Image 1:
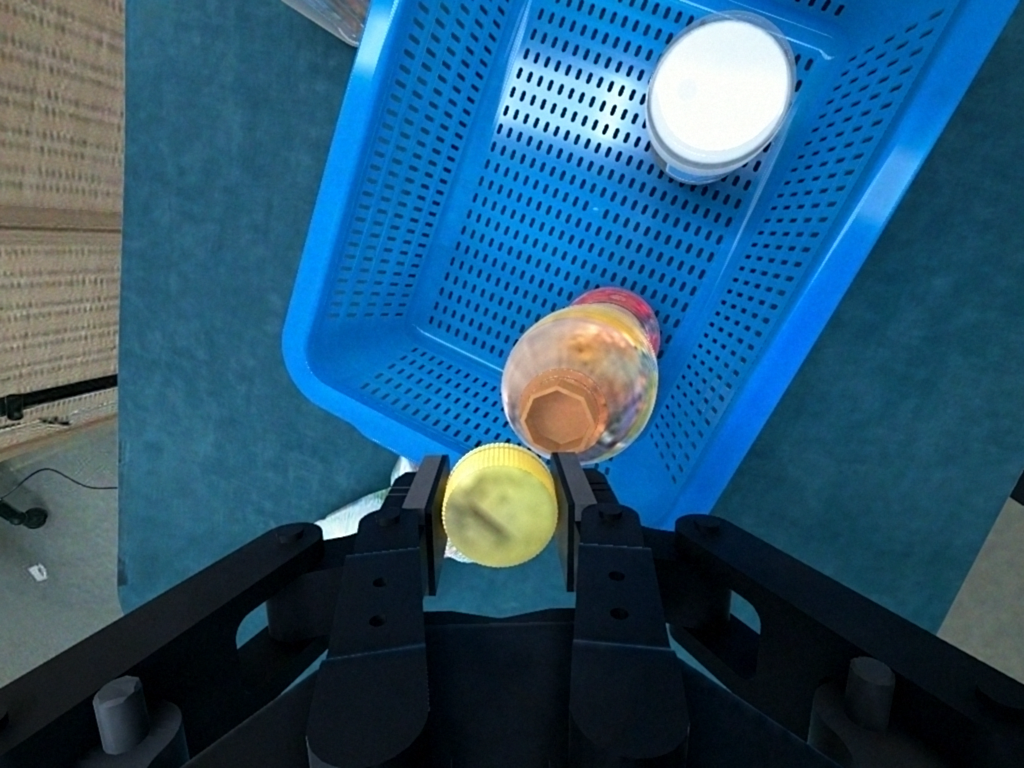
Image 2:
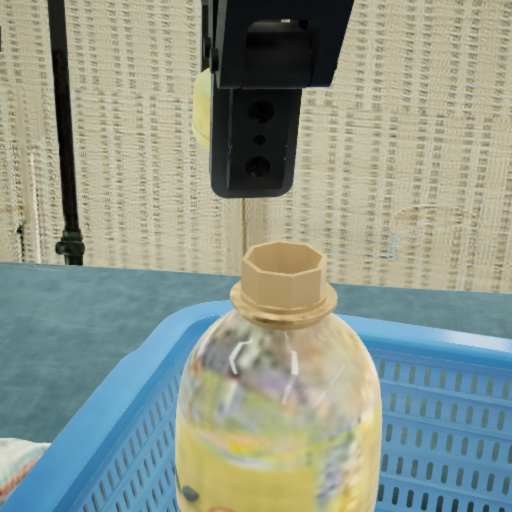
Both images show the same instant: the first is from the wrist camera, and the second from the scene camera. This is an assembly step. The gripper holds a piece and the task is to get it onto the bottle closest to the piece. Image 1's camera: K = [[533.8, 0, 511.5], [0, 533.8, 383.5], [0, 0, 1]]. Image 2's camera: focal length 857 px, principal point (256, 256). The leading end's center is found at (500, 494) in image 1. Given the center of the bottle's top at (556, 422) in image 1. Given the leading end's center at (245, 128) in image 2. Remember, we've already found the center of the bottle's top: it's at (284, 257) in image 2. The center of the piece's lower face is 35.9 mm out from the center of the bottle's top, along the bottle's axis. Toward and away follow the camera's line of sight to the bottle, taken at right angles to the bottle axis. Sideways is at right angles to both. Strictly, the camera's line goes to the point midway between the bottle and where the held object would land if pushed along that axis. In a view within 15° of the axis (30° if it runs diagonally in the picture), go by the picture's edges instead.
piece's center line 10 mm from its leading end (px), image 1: (500, 510)
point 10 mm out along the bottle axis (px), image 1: (551, 431)
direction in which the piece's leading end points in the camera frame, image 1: [-0.03, -0.23, 0.97]
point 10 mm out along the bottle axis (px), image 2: (285, 225)
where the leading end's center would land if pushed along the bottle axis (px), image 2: (244, 244)
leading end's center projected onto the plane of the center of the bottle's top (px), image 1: (527, 450)
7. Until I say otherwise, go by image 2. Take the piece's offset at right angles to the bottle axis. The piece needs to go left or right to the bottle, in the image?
Right
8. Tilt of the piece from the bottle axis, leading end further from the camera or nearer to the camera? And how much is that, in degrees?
15.3 degrees further
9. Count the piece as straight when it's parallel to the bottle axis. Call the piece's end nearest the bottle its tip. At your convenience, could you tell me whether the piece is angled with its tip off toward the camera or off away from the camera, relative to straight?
Away
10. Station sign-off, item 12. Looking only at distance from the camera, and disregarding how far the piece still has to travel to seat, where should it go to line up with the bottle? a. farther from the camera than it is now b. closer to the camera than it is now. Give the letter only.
b
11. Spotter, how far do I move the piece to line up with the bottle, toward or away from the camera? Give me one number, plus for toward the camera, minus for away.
+8.3 mm
